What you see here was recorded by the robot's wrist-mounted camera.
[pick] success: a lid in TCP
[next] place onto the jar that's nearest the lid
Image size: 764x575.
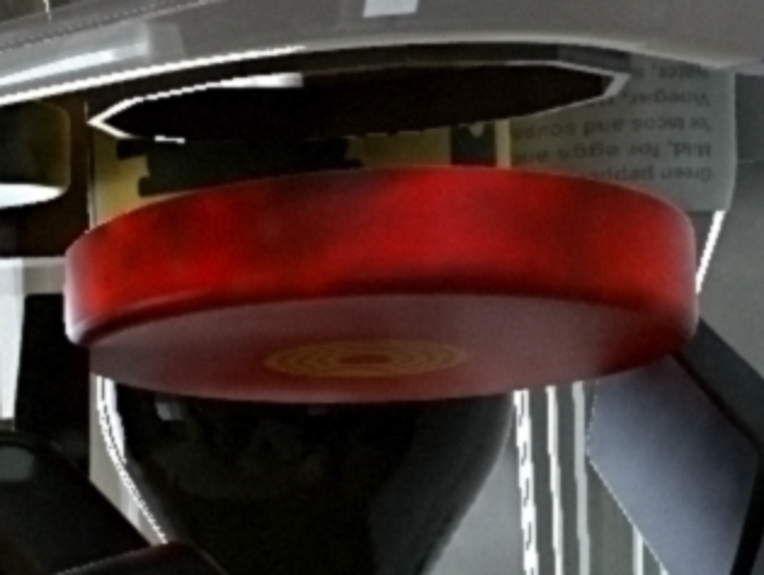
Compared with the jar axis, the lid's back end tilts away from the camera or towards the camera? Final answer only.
towards
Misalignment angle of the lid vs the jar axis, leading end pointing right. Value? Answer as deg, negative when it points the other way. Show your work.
Leading end at (362, 259)
10 mm back along its center line: (365, 350)
If it were straight, that would be at (365, 352)
The difference has a component of 0.4 px left
At about 9.66 px/mm, that's 0.4 / 9.66 = 0.0 mm
Its back end leans asin(0.0 / 10) = 0° that way
So: 0
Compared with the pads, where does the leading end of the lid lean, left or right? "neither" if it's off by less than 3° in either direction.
neither
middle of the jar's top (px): (348, 111)
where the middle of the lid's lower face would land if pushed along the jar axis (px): (356, 105)
